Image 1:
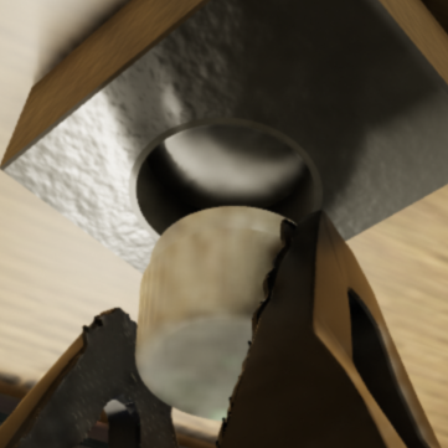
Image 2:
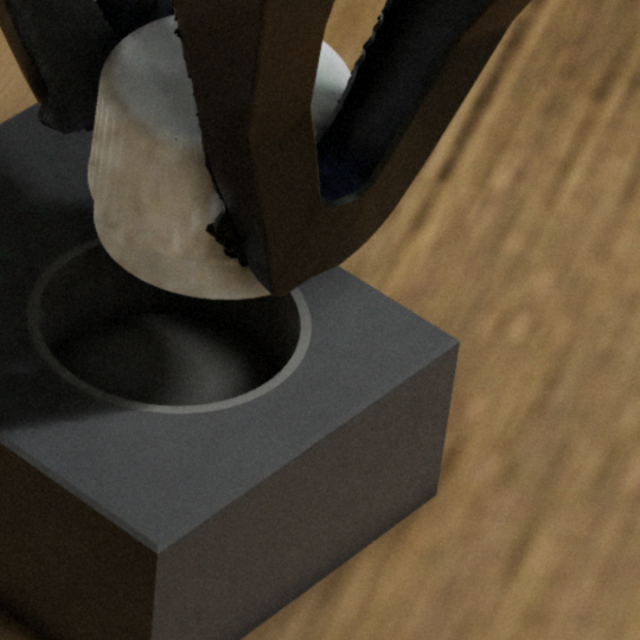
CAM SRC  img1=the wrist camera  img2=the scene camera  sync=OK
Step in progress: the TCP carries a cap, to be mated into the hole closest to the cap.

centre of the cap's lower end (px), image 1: [236, 268]
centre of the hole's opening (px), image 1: [225, 196]
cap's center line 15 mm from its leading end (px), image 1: [233, 338]
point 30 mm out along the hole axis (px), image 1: [215, 330]
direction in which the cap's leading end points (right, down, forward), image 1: [0.03, -0.68, 0.73]
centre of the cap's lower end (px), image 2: [216, 223]
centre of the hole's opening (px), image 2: [169, 317]
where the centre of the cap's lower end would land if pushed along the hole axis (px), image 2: [209, 304]
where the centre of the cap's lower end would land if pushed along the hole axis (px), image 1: [238, 218]
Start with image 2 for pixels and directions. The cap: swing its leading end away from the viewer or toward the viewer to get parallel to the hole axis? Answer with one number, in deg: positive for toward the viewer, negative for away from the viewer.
-1
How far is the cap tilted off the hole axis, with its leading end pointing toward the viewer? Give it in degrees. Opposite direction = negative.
1
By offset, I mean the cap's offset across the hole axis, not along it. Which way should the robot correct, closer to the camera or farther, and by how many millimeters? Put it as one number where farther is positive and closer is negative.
-3.1 mm
